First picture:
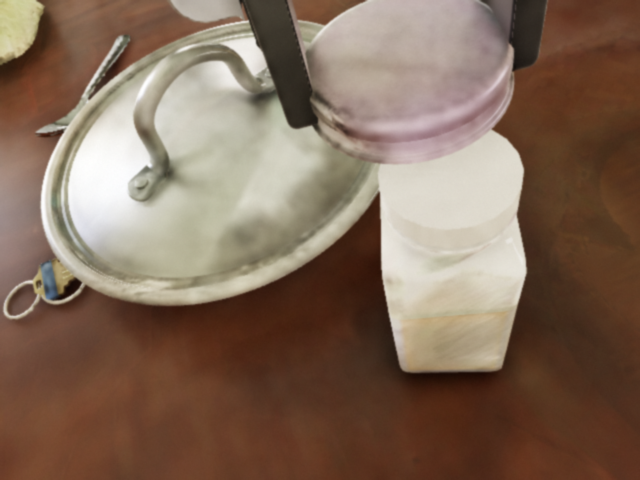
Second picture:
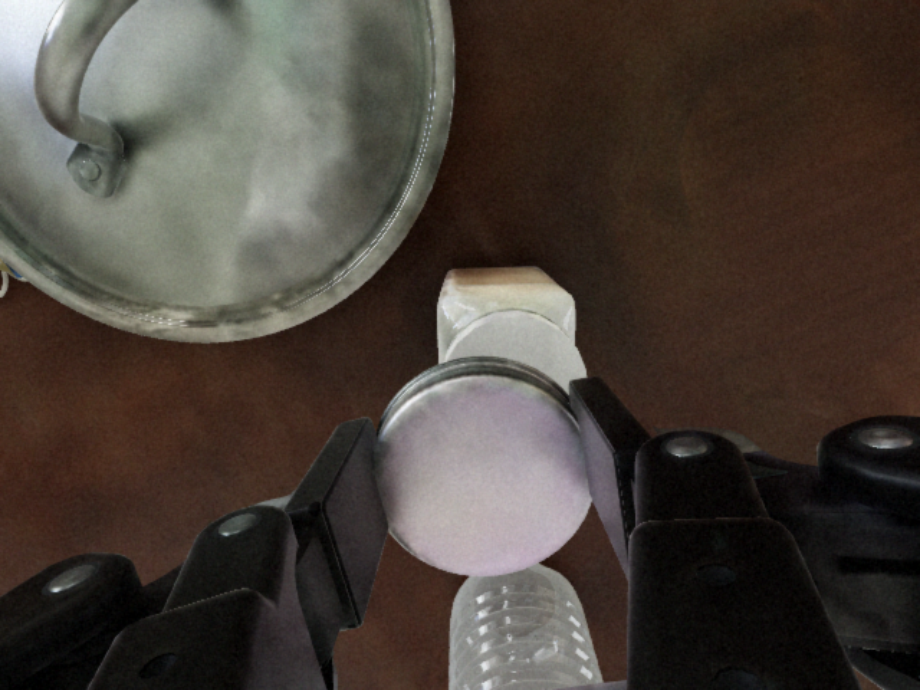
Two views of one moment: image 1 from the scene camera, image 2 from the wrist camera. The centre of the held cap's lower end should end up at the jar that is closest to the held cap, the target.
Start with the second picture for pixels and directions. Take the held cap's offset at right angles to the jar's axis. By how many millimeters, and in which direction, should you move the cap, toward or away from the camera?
2 mm toward the camera
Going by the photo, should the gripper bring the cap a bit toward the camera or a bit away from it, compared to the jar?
A bit toward the camera, 2 mm.
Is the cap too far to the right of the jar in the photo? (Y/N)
N
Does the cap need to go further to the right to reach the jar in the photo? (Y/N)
Y
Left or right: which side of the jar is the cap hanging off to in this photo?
left
